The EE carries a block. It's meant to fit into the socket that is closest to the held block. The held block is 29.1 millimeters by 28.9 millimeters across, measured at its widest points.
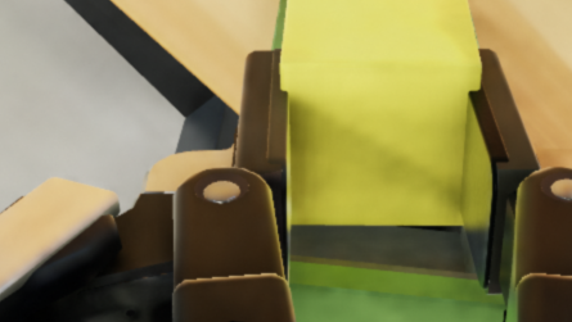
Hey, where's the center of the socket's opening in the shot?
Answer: (388, 208)

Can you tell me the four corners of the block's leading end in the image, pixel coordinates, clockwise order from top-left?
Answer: (293, 129), (453, 130), (468, 227), (285, 226)

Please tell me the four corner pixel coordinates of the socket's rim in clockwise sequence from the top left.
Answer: (296, 149), (473, 169), (493, 275), (286, 254)

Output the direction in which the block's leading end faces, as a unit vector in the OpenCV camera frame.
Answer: [-0.02, 0.81, 0.58]

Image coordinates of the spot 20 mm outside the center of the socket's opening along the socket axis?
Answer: (405, 108)

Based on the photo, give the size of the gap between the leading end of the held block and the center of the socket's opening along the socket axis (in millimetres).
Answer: 8 mm

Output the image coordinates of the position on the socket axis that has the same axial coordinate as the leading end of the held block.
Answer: (394, 169)

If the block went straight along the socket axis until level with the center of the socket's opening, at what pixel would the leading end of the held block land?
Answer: (368, 214)

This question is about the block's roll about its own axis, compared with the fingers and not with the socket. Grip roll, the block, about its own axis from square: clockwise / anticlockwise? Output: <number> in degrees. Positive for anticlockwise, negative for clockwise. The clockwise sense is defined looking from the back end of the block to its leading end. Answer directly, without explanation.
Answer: 0

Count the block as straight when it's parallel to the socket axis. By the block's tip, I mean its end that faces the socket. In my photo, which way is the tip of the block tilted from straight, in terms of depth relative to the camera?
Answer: Away from the camera

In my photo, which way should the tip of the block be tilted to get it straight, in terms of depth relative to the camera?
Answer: Toward the camera

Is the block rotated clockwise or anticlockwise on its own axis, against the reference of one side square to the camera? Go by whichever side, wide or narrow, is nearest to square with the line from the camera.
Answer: anticlockwise

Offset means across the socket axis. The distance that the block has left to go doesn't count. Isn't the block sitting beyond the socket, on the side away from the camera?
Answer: No

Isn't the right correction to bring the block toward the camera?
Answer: No

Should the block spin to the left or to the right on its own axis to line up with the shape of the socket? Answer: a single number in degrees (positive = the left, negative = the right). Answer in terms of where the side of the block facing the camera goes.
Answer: 1
